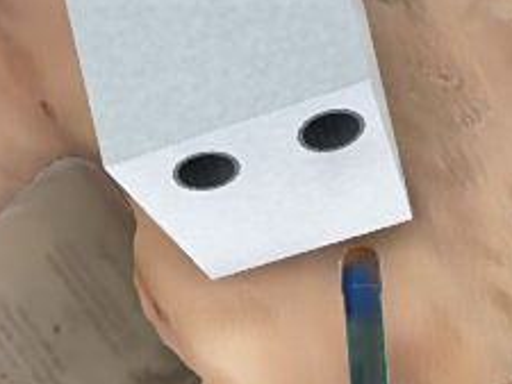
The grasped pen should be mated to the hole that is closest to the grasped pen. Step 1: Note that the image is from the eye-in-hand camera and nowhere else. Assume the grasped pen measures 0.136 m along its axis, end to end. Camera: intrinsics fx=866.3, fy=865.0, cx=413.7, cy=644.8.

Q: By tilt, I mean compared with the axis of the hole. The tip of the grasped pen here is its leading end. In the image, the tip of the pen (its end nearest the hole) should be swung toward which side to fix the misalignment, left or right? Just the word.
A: left
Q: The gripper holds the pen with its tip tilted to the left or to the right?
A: The tip is tilted to the right.
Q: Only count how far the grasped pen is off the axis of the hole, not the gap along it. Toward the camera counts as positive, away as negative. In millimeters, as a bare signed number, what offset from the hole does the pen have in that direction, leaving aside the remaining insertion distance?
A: -7.0
